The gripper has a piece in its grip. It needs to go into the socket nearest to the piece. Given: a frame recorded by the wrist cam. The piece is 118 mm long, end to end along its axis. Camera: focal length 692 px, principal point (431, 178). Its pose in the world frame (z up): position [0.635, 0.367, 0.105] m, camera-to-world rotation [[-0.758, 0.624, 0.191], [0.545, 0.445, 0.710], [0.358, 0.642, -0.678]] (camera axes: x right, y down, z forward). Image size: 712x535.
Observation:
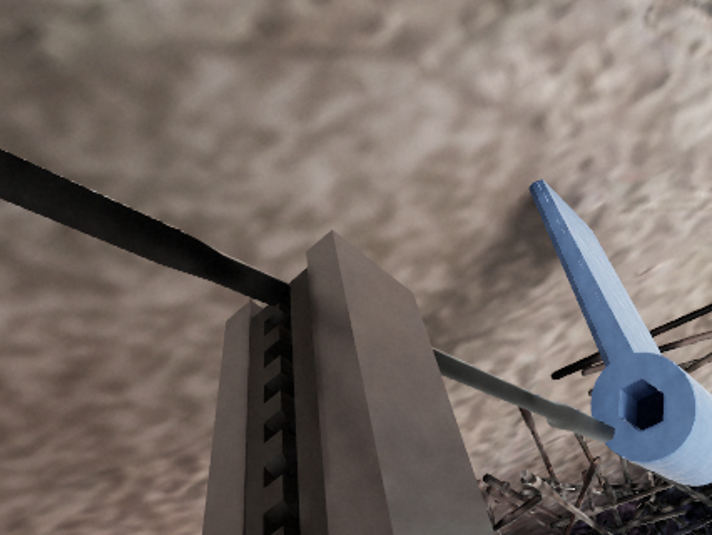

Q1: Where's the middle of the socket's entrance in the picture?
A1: (641, 404)

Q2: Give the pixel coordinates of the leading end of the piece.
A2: (608, 434)

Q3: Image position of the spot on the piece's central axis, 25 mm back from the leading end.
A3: (551, 410)

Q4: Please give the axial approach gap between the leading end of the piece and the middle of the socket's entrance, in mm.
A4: 2.3

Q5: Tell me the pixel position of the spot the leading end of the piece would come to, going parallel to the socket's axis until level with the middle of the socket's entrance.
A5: (612, 436)

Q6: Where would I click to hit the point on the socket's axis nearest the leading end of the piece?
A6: (637, 402)

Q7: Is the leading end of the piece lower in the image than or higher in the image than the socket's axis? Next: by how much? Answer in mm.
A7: 7.8 mm lower

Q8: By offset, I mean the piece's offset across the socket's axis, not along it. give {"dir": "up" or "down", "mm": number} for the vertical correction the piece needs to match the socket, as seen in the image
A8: {"dir": "up", "mm": 7.8}

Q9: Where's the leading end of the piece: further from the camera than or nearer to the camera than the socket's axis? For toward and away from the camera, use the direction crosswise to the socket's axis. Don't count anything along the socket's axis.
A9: Further

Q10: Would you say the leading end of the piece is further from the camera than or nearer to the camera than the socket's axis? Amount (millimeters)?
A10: 2.2 mm further

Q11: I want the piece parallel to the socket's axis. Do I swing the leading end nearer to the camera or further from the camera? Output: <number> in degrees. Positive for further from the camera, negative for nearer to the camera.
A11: -1

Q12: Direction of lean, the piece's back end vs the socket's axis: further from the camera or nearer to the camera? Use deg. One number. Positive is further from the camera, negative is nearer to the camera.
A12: -1

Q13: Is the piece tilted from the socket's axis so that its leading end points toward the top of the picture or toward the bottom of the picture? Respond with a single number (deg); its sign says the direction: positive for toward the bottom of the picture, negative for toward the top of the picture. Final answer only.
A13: -1

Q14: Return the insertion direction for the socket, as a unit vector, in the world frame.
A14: [0.00, 1.00, 0.00]

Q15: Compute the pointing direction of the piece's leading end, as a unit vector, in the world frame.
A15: [-0.01, 1.00, -0.02]

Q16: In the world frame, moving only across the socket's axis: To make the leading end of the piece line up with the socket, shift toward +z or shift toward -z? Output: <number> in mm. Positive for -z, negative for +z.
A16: +1.9

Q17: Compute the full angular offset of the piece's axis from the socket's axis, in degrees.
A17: 1

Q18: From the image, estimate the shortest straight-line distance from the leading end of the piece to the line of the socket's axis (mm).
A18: 8.1
